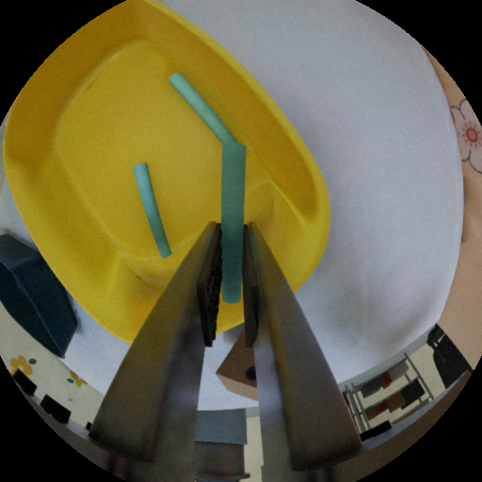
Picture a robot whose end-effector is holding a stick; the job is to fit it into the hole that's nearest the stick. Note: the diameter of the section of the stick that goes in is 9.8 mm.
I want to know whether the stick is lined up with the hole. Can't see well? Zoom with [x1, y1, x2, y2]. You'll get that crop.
[110, 180, 340, 410]
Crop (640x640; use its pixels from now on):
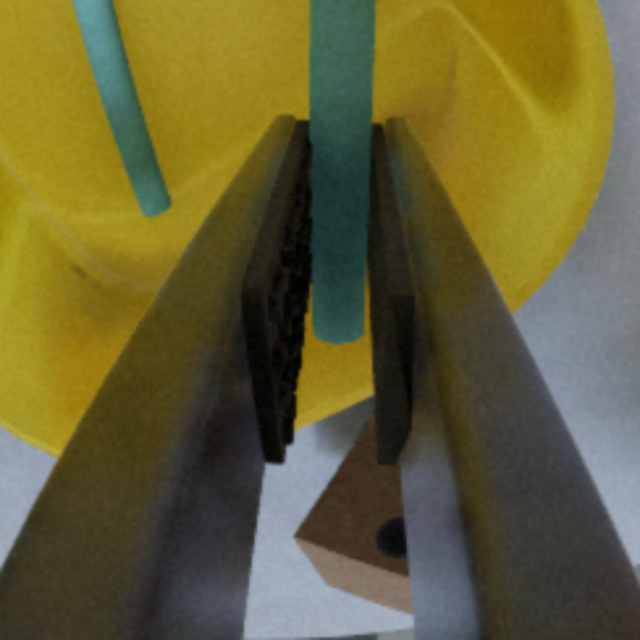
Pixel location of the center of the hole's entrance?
(400, 537)
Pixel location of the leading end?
(338, 332)
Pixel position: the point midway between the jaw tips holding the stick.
(340, 186)
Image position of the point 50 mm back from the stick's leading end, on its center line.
(342, 44)
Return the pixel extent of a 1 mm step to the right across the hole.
3.8
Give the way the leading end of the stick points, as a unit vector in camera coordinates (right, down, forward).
[-0.02, 0.98, 0.18]
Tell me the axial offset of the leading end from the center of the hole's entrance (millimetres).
72 mm
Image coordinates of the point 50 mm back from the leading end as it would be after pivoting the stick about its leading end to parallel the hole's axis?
(262, 54)
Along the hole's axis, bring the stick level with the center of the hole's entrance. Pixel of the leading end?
(399, 522)
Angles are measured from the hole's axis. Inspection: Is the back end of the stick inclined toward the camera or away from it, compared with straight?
The back end is inclined 9° away from the camera.
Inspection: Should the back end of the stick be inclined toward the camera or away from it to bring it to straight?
The back end should be inclined 9° toward the camera.
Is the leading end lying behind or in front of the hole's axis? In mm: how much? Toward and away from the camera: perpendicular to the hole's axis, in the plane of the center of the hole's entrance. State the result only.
Behind, 5 mm
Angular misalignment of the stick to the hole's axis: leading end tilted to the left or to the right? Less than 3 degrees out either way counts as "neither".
Left
